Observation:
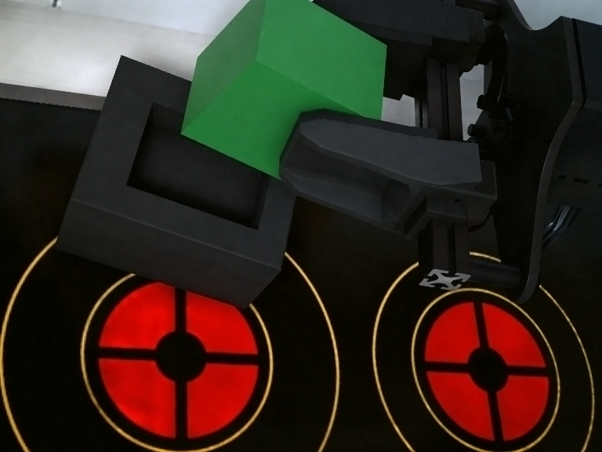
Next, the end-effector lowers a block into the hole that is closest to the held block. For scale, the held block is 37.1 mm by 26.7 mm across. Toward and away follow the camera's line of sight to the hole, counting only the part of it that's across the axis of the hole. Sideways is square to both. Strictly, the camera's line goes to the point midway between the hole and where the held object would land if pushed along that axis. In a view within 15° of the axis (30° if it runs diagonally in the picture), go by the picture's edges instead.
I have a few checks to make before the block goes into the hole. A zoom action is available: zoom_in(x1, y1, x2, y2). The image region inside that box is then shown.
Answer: zoom_in(60, 10, 390, 340)
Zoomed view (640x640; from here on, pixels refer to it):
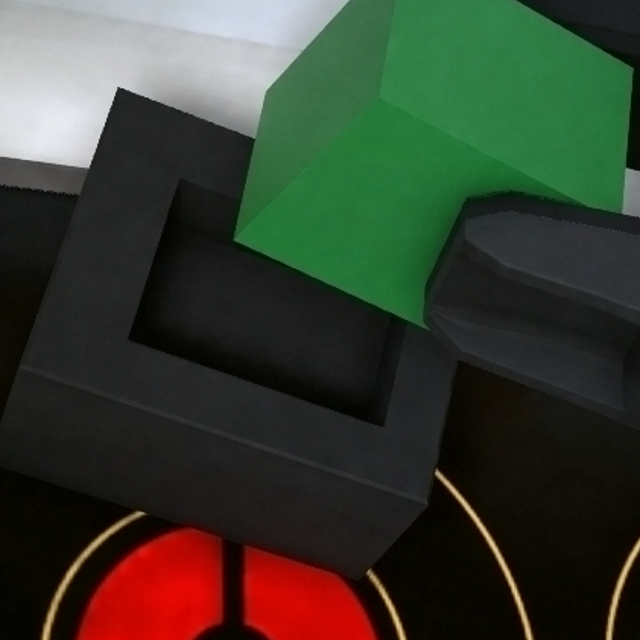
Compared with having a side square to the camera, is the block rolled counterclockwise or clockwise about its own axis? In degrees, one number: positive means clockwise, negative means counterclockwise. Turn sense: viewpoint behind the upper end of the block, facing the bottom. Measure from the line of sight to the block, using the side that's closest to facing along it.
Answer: -30
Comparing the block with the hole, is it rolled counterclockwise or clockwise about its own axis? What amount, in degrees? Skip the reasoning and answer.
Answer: Counterclockwise, 3°
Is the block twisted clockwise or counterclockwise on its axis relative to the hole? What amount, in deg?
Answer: Counterclockwise, 3°
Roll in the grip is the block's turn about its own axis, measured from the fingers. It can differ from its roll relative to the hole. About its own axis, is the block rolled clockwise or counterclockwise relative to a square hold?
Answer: Clockwise
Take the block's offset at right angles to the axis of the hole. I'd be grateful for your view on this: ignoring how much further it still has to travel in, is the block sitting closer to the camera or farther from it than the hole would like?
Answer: farther
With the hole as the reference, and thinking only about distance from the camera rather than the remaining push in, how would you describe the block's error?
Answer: Further from the camera than the target
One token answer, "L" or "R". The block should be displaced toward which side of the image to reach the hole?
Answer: L
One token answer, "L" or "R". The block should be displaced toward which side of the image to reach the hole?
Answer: L
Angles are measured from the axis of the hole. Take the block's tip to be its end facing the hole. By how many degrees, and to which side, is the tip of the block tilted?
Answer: 12° to the left
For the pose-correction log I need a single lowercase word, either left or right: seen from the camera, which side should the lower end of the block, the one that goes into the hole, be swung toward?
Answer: right
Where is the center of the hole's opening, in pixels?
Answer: (280, 301)
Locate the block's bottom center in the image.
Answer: (361, 218)
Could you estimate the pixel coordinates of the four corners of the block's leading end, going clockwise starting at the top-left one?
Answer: (265, 91), (476, 198), (456, 343), (232, 240)
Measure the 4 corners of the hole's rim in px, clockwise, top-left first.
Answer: (179, 177), (419, 267), (383, 427), (127, 339)
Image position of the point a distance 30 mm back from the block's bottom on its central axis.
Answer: (477, 114)
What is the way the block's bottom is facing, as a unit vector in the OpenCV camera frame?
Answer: [-0.56, 0.37, 0.75]
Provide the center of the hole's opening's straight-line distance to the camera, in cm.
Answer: 26.7 cm
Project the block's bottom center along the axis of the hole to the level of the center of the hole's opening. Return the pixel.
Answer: (315, 294)
